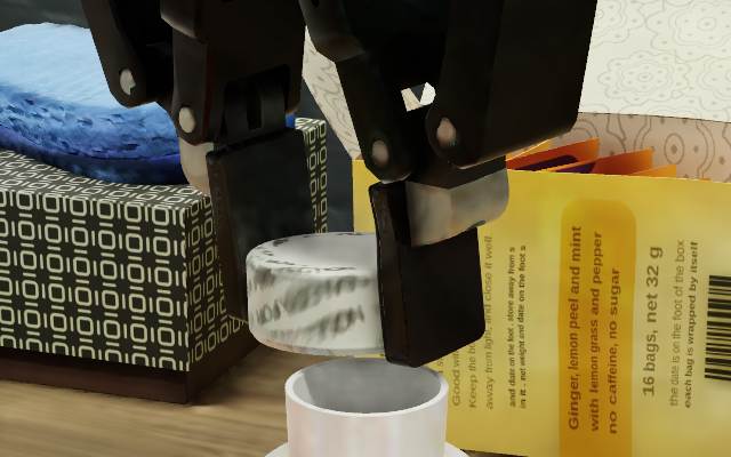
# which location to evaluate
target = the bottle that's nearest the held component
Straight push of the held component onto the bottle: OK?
No. Tilt the held component's top 5 degrees closer to the camera, pivoting on its lower end. Shift the held component 4.0 mm right and 21.6 mm closer to the camera. Then guide it straight on.
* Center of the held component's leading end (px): (346, 333)
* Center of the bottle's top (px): (366, 385)
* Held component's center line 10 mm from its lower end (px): (345, 284)
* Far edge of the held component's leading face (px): (346, 309)
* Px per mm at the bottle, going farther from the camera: 1.9
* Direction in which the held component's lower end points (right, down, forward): [0.01, 0.98, 0.21]
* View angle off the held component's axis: 75 degrees
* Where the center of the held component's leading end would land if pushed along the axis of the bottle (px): (346, 346)
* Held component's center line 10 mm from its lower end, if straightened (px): (345, 285)
